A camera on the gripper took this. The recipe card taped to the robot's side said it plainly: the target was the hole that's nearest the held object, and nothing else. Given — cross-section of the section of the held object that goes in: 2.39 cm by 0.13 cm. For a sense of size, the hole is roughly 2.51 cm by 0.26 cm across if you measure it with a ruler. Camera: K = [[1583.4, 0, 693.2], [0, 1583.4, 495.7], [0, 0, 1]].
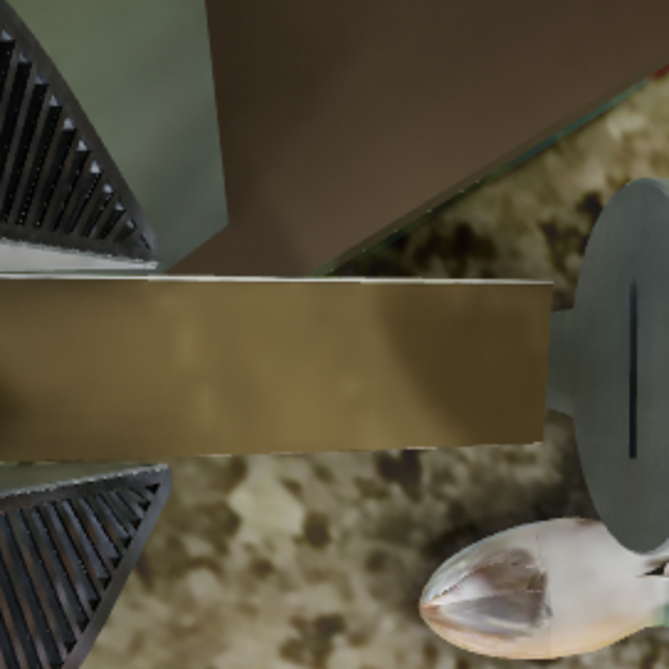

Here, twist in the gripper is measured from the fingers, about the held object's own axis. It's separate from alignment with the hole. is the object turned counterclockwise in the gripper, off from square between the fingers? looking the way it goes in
no
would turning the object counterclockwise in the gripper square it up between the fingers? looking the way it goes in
yes
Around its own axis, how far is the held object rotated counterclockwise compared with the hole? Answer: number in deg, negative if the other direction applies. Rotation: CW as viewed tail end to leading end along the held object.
-12
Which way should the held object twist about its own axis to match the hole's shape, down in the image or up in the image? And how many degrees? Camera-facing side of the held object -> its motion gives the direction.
12 degrees up
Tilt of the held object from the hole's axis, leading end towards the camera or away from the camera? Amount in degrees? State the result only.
0 degrees
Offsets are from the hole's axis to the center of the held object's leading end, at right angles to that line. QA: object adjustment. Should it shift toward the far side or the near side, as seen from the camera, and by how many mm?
Near side, 9.0 mm
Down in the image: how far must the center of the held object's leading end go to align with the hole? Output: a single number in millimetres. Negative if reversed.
0.9
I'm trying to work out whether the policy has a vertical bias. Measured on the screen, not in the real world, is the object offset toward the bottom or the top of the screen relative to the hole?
Top
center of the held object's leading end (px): (547, 362)
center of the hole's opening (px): (633, 369)
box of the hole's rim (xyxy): [629, 279, 637, 459]
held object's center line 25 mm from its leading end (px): (372, 364)
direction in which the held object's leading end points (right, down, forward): [0.91, -0.04, 0.42]
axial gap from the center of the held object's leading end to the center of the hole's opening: 9.5 mm
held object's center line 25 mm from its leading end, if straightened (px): (372, 363)
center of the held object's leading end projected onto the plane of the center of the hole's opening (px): (609, 362)
